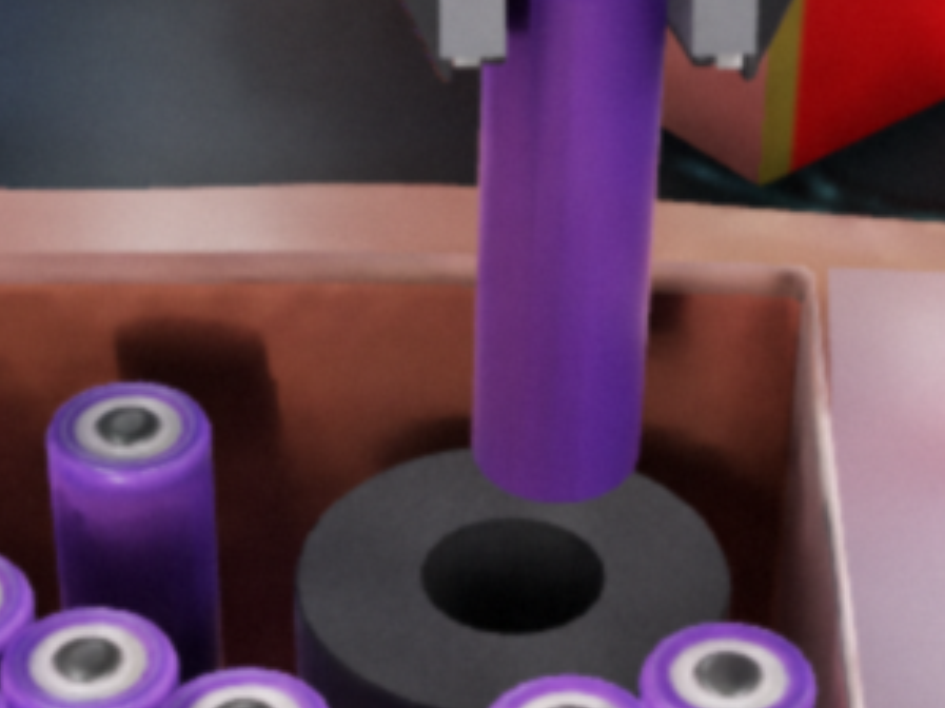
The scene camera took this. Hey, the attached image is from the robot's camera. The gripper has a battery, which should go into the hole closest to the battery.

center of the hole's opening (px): (513, 575)
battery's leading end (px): (555, 457)
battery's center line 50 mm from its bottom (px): (573, 52)
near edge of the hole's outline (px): (511, 635)
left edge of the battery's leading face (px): (471, 454)
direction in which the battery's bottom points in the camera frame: [-0.06, 0.78, 0.63]

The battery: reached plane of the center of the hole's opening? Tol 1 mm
no
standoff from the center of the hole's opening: 18 mm
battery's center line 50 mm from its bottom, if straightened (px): (566, 55)
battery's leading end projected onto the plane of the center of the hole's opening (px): (551, 586)

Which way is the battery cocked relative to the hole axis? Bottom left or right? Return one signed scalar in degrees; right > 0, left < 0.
-1

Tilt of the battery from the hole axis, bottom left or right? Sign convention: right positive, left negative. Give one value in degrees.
-1
